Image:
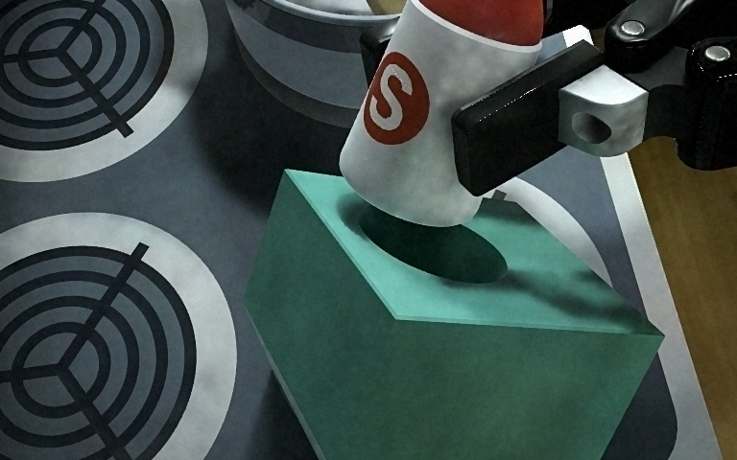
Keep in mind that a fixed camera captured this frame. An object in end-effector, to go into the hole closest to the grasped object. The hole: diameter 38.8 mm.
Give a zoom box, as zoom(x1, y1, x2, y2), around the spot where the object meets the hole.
zoom(140, 0, 560, 420)
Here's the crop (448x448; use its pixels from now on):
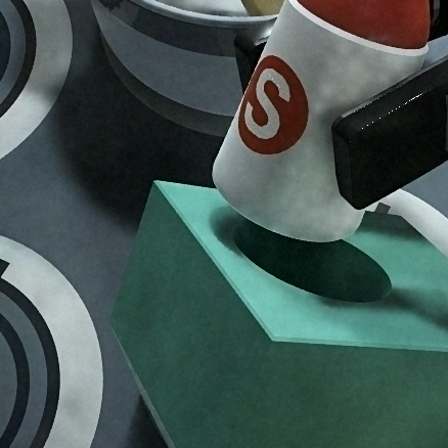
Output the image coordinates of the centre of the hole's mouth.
[312, 257]
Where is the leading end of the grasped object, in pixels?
[283, 201]
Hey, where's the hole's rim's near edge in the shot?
[302, 289]
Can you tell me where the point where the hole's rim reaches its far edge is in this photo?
[321, 230]
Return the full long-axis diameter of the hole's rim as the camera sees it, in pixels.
169
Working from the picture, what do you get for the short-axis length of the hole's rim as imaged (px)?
62
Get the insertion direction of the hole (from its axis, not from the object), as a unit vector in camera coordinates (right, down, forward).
[-0.32, 0.87, 0.38]
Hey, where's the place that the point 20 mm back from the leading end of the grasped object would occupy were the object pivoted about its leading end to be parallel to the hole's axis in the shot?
[313, 121]
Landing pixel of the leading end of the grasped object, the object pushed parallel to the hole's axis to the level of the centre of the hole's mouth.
[270, 237]
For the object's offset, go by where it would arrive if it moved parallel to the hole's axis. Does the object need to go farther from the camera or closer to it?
Closer to the camera, by 2.2 mm.
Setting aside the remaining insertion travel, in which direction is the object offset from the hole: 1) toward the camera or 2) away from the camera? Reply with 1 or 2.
2
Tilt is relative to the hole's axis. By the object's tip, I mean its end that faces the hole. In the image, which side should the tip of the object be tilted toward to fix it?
Right
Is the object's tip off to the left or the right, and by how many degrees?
The left, 1.9°
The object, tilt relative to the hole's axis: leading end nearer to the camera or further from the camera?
further
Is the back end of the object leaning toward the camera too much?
Yes
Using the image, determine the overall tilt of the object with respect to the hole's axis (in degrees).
6.6
